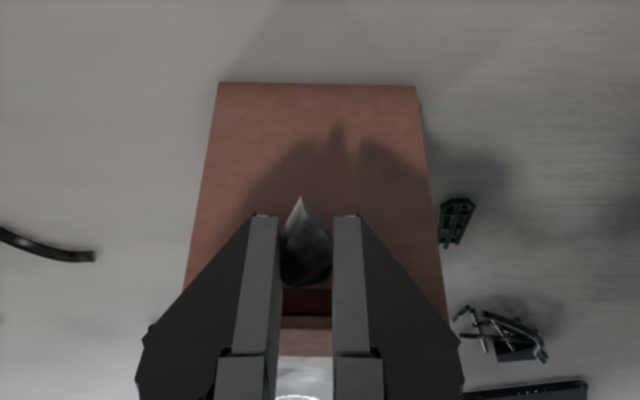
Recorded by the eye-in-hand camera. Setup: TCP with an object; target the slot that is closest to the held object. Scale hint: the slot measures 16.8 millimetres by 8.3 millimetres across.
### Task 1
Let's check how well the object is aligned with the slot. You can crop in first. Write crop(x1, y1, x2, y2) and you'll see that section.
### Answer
crop(220, 150, 430, 360)
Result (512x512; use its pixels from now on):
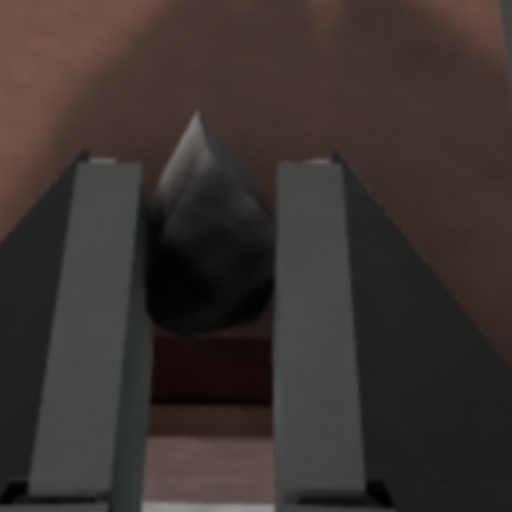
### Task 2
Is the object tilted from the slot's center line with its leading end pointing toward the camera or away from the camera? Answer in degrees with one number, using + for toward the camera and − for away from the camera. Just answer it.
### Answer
12
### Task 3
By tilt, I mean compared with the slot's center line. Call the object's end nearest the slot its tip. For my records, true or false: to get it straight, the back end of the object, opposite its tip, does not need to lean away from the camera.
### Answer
True
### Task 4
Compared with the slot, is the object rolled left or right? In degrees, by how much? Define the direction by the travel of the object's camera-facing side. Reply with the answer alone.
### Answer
right, 11 deg
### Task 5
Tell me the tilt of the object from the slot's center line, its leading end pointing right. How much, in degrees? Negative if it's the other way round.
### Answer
0
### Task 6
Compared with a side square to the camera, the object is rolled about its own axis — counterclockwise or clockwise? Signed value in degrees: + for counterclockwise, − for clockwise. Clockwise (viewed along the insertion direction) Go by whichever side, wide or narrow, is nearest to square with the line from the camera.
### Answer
10
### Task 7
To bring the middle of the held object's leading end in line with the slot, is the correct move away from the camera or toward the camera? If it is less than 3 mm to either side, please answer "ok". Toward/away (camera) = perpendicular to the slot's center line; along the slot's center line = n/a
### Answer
ok
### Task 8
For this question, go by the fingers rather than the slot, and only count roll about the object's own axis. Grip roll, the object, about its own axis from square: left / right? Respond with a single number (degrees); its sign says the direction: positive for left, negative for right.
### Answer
-11
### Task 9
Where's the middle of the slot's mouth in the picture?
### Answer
[202, 370]
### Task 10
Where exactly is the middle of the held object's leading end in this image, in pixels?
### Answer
[207, 313]
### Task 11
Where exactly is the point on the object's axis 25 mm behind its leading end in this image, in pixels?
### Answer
[210, 130]
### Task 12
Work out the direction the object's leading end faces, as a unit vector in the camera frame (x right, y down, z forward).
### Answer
[-0.03, 0.76, 0.65]
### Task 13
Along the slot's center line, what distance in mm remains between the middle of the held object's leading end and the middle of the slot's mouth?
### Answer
12.0 mm
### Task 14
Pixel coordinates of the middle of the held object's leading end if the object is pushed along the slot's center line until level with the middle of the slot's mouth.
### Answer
[206, 367]
